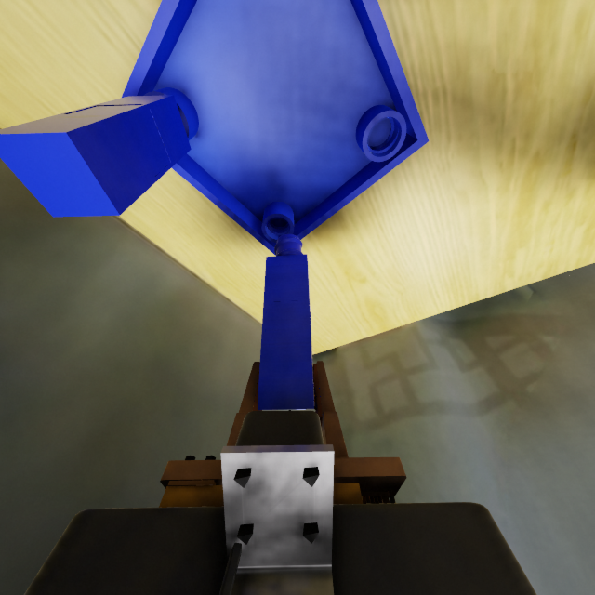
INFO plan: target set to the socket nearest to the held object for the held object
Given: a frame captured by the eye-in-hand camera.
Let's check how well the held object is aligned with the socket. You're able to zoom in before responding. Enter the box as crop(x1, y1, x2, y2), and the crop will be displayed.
crop(170, 170, 360, 360)
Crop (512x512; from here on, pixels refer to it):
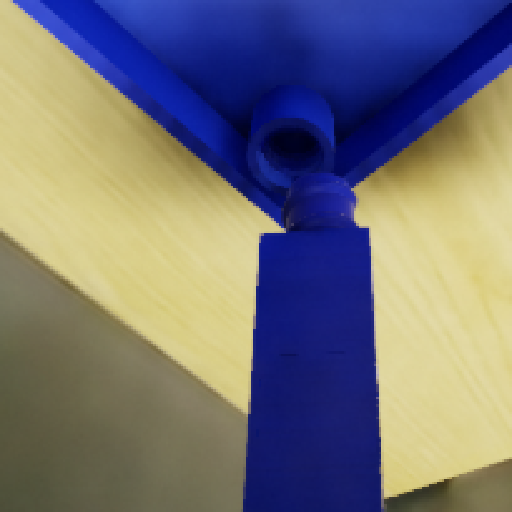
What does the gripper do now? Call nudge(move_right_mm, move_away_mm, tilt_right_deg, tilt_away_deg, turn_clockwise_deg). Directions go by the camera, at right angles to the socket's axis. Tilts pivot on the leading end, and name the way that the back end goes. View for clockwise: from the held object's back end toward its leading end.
nudge(-10.4, 11.3, -1, -15, 0)
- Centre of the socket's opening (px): [291, 158]
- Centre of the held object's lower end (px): [321, 194]
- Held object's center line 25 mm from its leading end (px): [321, 262]
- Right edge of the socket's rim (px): [325, 160]
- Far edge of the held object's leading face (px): [319, 216]
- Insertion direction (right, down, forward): [-0.02, -0.74, 0.68]
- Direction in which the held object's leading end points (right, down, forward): [-0.02, -0.89, 0.46]
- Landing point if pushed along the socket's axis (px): [321, 131]
